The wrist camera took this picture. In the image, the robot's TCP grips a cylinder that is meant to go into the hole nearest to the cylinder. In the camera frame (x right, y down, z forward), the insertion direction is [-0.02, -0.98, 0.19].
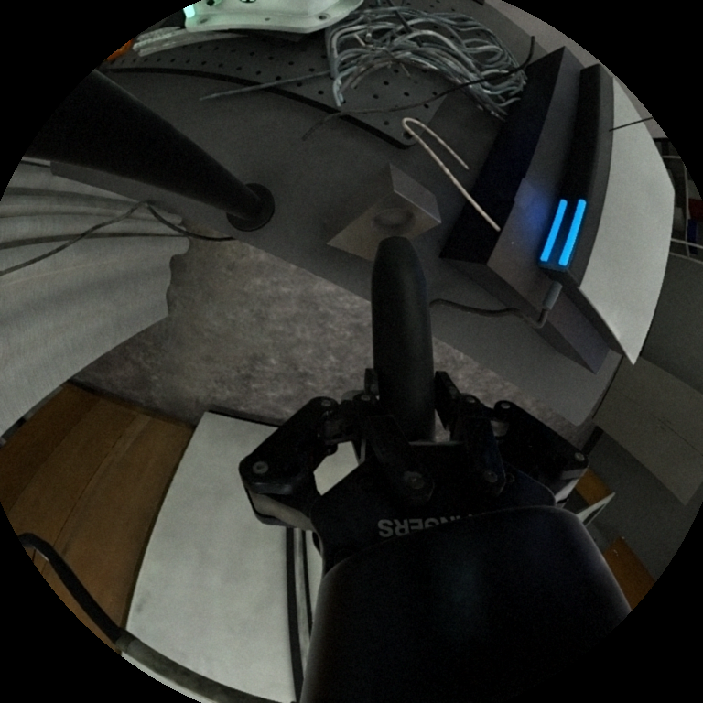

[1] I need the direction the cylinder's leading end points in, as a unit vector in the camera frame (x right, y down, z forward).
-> [-0.03, -0.99, 0.12]
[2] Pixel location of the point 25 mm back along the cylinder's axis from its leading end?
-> [397, 274]
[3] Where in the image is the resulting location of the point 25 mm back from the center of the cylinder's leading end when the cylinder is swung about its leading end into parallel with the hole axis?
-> [397, 273]
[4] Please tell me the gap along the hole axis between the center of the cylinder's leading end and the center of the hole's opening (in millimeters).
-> 13.3
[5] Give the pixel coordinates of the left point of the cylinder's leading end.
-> [377, 245]
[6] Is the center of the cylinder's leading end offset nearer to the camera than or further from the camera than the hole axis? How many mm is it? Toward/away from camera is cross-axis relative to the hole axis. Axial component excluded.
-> 7.5 mm further
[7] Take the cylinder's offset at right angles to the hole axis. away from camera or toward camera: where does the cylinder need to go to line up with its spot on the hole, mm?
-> toward camera, 7.5 mm
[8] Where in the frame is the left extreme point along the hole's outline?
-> [370, 225]
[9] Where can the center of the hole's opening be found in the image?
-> [393, 223]
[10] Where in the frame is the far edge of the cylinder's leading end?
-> [395, 251]
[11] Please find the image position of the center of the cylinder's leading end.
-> [394, 243]
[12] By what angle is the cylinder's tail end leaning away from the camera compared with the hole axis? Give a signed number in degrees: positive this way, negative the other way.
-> 4
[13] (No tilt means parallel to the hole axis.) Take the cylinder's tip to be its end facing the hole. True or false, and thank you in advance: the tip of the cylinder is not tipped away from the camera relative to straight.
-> True
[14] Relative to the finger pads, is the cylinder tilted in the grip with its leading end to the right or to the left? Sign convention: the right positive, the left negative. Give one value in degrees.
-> -4
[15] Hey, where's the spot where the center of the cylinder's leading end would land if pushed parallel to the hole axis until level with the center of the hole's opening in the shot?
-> [393, 229]
